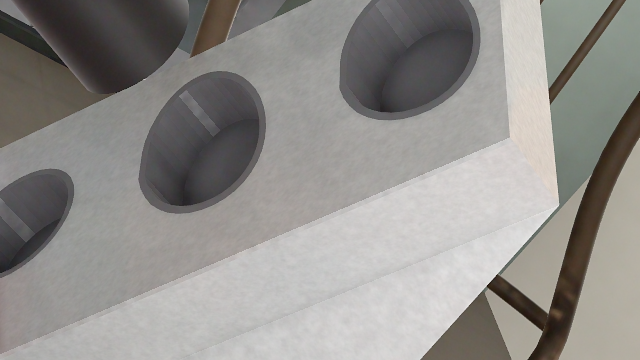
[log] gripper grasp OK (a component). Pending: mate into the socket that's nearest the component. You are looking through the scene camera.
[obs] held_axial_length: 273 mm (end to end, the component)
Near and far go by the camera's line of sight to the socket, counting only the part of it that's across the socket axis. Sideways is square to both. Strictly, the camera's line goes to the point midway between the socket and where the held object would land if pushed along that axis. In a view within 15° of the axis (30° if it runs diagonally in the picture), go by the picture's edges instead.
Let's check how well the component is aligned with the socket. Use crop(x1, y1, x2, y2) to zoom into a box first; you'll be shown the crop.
crop(0, 0, 360, 360)
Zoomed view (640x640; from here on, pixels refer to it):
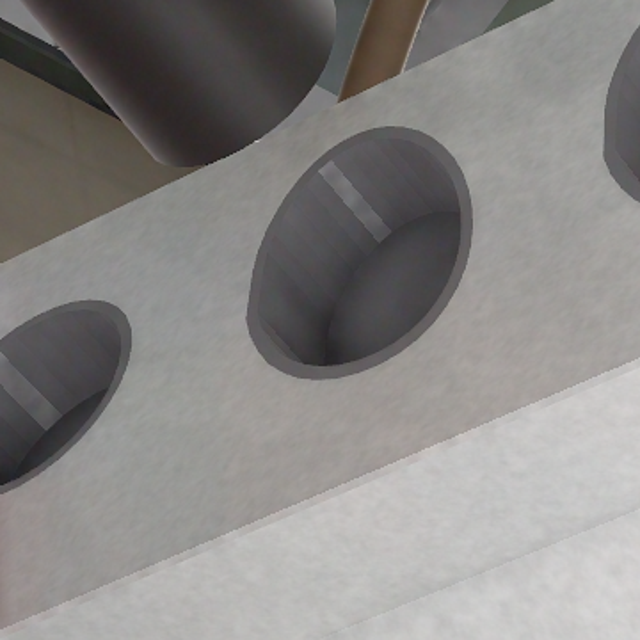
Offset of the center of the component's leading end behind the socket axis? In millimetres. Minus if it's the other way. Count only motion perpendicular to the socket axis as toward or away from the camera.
+9.7
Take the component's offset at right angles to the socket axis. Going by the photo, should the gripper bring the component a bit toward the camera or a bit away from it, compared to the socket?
A bit toward the camera, 9.7 mm.
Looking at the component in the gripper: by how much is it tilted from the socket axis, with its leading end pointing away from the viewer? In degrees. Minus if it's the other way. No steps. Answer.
-7
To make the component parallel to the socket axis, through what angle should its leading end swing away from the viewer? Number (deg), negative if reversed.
+7
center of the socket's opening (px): (360, 247)
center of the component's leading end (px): (245, 69)
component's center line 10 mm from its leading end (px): (198, 12)
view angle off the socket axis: 59 degrees
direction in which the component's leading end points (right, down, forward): [0.56, 0.69, 0.46]
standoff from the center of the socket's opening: 25.5 mm
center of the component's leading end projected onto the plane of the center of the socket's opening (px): (356, 200)
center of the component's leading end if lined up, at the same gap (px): (247, 115)
